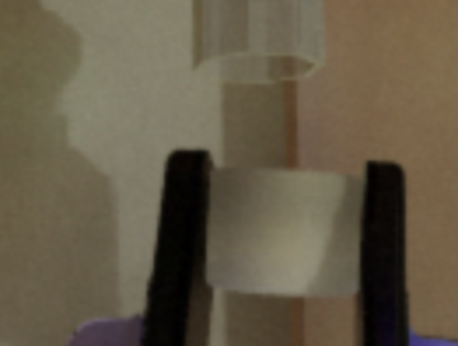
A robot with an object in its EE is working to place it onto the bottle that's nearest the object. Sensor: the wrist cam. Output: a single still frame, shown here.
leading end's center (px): (288, 175)
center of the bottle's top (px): (258, 68)
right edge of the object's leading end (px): (369, 180)
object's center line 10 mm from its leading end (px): (285, 234)
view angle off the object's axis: 86 deg
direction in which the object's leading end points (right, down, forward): [0.06, -0.99, 0.14]
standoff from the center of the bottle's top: 18 mm
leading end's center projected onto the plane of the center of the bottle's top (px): (285, 71)
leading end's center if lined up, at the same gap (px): (261, 174)
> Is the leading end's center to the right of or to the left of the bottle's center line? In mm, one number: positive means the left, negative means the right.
-5
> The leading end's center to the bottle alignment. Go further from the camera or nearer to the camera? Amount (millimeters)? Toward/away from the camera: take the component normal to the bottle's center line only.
Hard to tell from this view: somewhere between 11 mm nearer and 0 mm. A closer look or another angle would help.
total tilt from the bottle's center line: 6 deg
